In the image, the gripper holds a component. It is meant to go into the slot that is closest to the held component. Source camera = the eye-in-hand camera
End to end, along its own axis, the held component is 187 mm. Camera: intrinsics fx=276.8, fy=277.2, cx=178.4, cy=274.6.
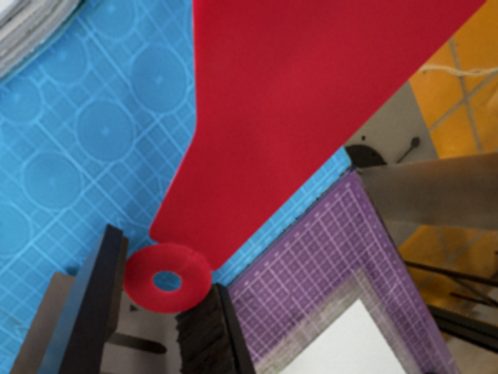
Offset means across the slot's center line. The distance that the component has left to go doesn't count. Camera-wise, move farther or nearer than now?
Nearer
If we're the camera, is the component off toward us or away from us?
away from us
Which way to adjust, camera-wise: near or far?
Near.
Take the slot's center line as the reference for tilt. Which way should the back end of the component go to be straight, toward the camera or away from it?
Toward the camera, by 3°.
